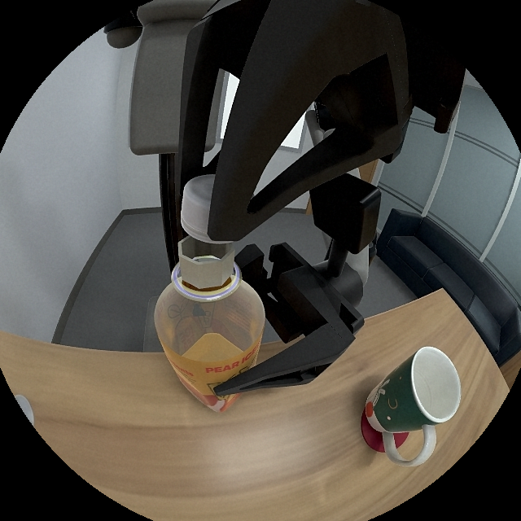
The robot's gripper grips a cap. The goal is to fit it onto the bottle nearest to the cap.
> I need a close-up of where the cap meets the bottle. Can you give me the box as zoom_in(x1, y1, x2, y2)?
zoom_in(160, 180, 270, 290)
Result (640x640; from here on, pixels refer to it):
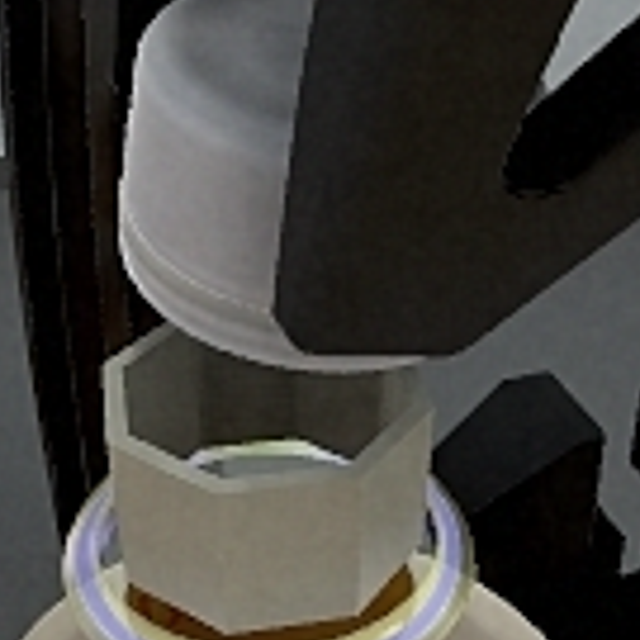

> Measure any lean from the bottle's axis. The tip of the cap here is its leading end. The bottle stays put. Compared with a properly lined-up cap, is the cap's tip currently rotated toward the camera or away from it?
The tip is rotated 10° away from the camera.

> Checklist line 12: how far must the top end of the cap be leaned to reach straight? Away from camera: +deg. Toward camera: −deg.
10°

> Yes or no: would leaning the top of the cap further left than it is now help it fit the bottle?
yes

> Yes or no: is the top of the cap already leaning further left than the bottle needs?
no

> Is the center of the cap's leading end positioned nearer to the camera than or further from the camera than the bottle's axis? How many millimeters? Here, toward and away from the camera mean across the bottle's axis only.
11.5 mm further

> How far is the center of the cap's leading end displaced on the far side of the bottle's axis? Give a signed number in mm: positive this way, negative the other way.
11.5
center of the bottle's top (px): [263, 385]
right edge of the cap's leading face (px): [509, 253]
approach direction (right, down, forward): [-0.15, 0.78, 0.60]
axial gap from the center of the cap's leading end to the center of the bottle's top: 5.8 mm
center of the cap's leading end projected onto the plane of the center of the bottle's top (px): [315, 301]
